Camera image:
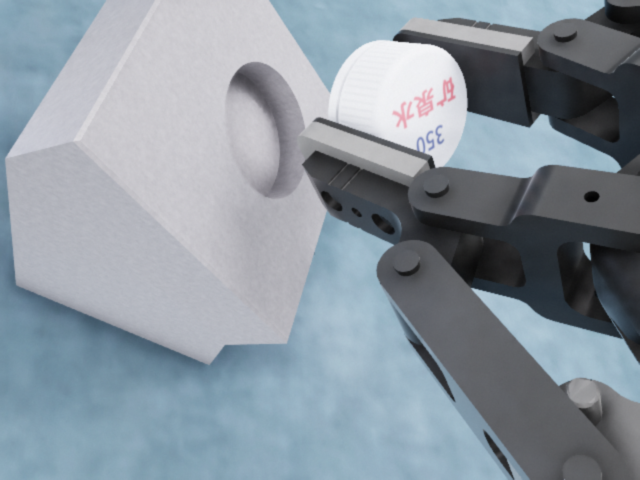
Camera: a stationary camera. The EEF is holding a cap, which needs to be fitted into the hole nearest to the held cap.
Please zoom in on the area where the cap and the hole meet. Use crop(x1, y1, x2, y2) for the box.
crop(160, 0, 540, 380)
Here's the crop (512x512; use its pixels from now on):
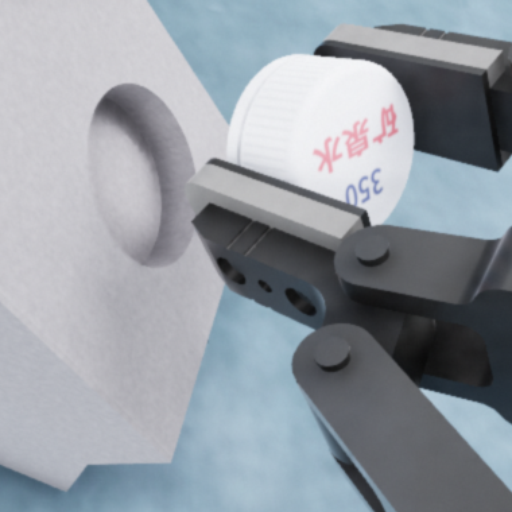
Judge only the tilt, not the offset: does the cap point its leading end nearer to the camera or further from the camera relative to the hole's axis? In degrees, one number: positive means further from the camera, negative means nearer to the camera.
21
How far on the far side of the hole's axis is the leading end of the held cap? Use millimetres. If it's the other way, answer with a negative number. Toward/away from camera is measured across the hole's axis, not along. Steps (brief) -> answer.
Leading end at (291, 144), hole at (147, 176)
Gap along the axis ≈ 34.2 mm
Pushed straight in, it lands at (146, 176)
Its miss has a component of 0.8 px nearer to the camera
Scale that way ≈ 2.72 px/mm
Offset = 0.8 / 2.72 = 0.3 mm
=> -0.3
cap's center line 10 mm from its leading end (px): (330, 150)
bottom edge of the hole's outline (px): (167, 266)
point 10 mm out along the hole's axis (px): (186, 167)
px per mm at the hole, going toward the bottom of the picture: 4.9
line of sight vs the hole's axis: 56°
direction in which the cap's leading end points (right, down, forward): [-0.64, -0.25, 0.72]
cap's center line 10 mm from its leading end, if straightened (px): (339, 134)
